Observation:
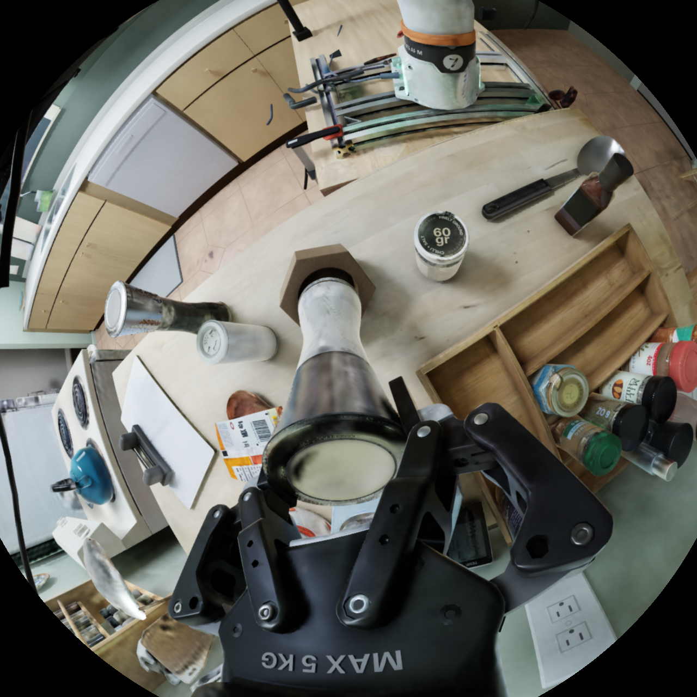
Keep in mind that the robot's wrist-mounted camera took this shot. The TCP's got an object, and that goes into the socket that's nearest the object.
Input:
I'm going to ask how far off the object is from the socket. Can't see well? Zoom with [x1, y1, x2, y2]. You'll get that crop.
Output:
[210, 220, 530, 540]
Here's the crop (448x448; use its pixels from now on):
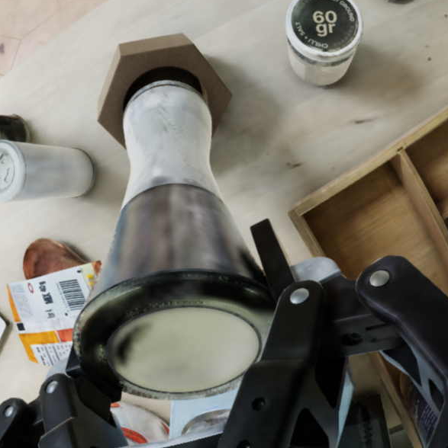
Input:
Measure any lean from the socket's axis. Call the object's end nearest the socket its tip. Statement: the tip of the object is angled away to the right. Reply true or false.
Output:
true
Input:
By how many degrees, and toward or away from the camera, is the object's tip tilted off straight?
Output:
6 degrees, away from the camera.
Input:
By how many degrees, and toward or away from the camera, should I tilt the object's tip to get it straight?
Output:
6 degrees, toward the camera.
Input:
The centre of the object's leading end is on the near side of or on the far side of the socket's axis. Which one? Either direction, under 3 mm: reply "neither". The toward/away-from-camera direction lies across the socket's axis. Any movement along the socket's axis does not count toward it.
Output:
Far side
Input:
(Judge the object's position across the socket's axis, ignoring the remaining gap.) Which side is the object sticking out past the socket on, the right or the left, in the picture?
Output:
left
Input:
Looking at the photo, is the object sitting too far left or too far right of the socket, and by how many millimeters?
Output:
Too far left, 3.4 mm
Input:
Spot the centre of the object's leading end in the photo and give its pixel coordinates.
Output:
[167, 123]
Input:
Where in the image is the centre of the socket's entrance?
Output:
[166, 107]
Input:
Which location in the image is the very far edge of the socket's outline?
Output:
[180, 142]
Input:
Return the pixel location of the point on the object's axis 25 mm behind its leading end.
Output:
[168, 136]
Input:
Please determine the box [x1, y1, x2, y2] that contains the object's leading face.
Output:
[122, 80, 211, 162]
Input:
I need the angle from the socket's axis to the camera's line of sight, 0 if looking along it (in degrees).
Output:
23
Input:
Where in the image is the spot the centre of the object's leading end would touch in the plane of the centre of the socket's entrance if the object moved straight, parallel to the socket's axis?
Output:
[163, 114]
